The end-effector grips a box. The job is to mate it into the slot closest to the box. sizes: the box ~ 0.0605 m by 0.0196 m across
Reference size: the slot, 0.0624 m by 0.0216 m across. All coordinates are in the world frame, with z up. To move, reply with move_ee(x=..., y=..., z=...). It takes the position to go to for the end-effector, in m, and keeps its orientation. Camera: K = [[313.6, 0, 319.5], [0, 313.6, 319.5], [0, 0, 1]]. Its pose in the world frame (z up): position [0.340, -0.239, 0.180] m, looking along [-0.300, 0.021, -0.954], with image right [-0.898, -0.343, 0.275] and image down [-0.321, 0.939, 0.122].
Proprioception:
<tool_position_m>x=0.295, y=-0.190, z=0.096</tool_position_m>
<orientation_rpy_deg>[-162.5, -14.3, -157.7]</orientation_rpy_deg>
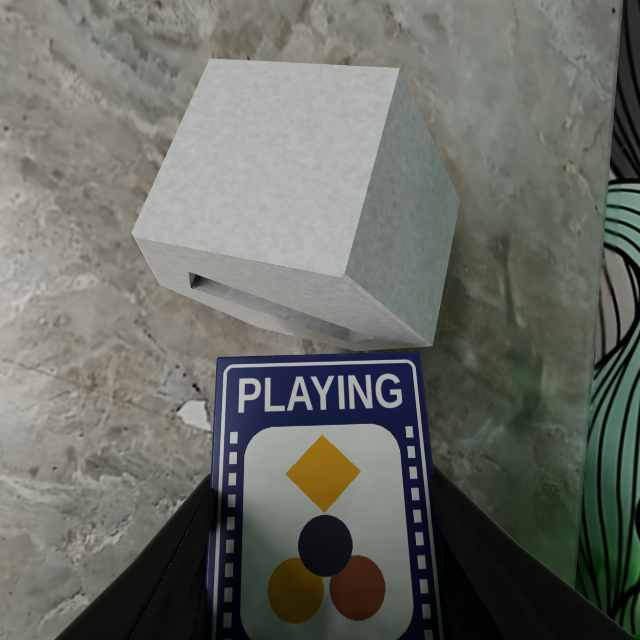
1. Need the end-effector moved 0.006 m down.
move_ee(x=0.295, y=-0.190, z=0.090)
